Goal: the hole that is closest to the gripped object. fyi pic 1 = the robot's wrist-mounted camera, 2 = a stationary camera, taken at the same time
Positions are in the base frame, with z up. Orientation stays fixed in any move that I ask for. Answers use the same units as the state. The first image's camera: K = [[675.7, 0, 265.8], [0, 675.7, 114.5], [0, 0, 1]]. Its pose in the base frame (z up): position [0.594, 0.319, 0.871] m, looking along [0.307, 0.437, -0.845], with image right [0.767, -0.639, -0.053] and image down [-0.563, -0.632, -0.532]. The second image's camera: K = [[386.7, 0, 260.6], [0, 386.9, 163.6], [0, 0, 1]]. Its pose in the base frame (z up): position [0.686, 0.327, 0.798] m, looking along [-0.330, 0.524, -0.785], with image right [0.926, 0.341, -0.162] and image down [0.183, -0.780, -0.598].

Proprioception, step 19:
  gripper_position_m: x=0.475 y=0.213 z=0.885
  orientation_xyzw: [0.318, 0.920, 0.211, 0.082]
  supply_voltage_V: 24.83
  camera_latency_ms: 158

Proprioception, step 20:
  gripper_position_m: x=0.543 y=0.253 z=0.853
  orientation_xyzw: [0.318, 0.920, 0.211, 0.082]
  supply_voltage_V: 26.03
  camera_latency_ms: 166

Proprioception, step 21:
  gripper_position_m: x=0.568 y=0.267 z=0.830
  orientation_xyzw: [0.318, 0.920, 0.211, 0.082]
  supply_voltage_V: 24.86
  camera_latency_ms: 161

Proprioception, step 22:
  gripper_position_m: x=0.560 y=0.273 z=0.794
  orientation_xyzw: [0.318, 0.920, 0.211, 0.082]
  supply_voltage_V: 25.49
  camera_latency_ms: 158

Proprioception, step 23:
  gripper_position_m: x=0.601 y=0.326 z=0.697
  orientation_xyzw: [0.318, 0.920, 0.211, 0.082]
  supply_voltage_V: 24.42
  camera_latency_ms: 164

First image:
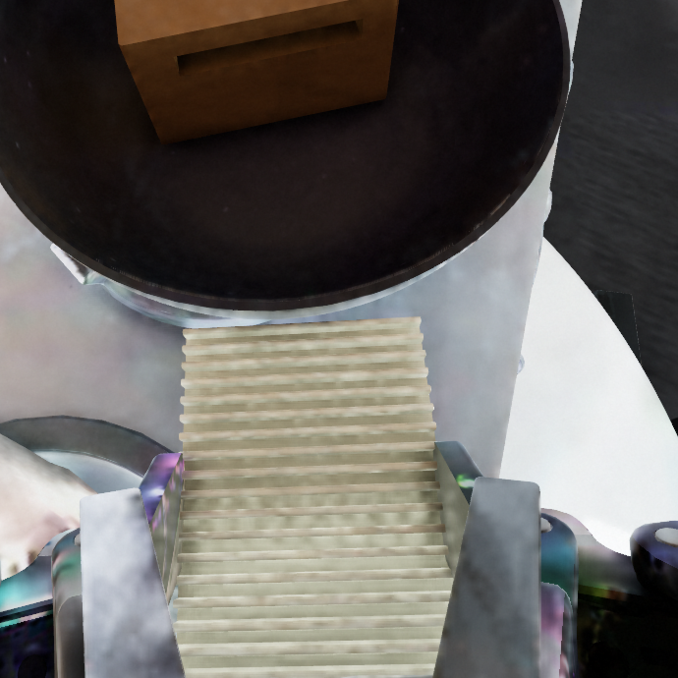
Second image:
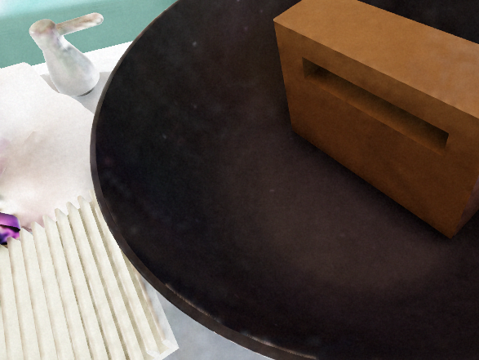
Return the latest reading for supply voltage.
24.42 V
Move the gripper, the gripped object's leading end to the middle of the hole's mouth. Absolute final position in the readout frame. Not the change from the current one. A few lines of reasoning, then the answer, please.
Now at x=0.601 y=0.326 z=0.697
Move by x=0.050 y=0.071 z=0.000
x: 0.601 + 0.050 = 0.651
y: 0.326 + 0.071 = 0.397
z: 0.697 + 0.000 = 0.697
So: x=0.651 y=0.397 z=0.697
